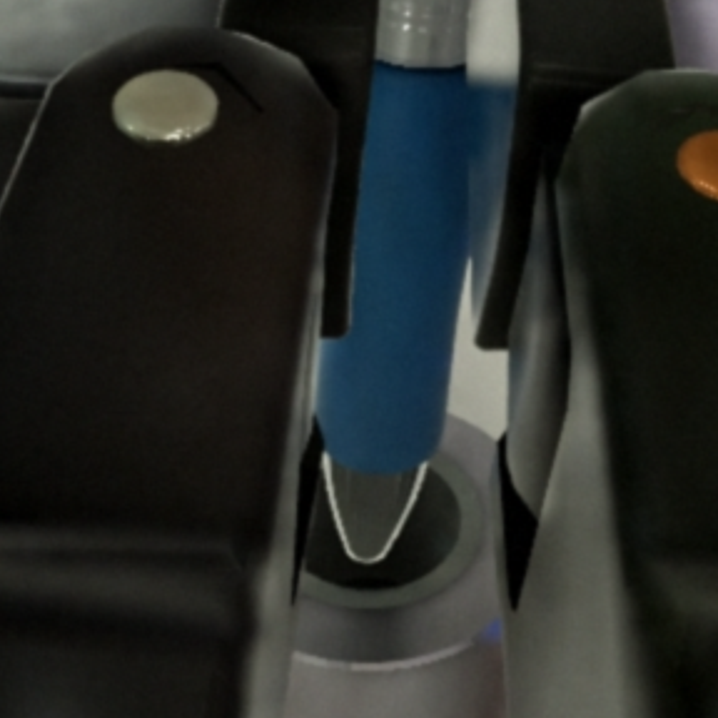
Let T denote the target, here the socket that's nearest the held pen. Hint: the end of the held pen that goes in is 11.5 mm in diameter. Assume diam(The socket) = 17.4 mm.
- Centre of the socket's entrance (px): (370, 516)
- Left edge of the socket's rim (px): (277, 515)
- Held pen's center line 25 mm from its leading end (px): (388, 344)
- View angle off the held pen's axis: 40 degrees
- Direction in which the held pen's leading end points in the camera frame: [-0.11, 0.83, 0.55]
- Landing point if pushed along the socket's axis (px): (366, 549)
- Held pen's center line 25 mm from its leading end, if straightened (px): (371, 337)
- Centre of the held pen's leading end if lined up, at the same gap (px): (370, 513)
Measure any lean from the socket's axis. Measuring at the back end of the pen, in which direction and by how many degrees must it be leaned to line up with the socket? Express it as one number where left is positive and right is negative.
+3°
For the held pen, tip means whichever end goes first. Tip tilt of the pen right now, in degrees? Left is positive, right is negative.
+3°
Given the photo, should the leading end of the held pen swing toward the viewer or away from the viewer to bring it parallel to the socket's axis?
Toward
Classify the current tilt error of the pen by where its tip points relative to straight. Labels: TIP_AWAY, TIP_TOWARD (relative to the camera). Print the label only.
TIP_AWAY
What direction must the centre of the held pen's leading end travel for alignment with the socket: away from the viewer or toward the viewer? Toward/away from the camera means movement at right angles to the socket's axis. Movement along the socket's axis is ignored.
Away
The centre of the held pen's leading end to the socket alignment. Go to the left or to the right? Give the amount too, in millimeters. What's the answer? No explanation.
0.3 mm right
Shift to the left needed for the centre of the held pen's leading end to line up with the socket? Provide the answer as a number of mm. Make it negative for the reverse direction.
-0.3
